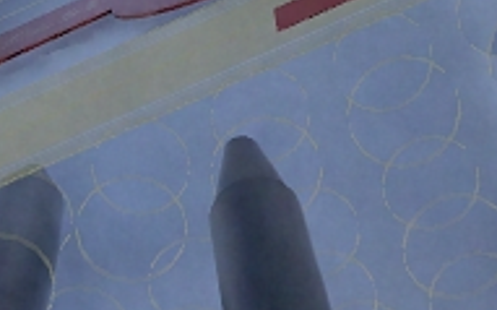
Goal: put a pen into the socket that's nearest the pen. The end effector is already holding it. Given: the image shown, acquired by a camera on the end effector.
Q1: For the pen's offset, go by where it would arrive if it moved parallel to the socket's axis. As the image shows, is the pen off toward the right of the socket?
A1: No
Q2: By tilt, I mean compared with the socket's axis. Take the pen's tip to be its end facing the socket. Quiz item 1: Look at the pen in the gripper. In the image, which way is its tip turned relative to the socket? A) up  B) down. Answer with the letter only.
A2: A
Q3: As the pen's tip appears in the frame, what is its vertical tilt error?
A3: Tip tilted up
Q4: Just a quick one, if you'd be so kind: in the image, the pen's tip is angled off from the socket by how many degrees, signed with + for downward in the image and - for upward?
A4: -21°
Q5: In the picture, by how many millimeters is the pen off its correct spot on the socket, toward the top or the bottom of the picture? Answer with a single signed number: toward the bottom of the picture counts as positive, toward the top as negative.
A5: -4 mm
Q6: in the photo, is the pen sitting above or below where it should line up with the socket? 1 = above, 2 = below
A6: 1
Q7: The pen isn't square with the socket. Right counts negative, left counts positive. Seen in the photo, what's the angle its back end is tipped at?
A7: -7°
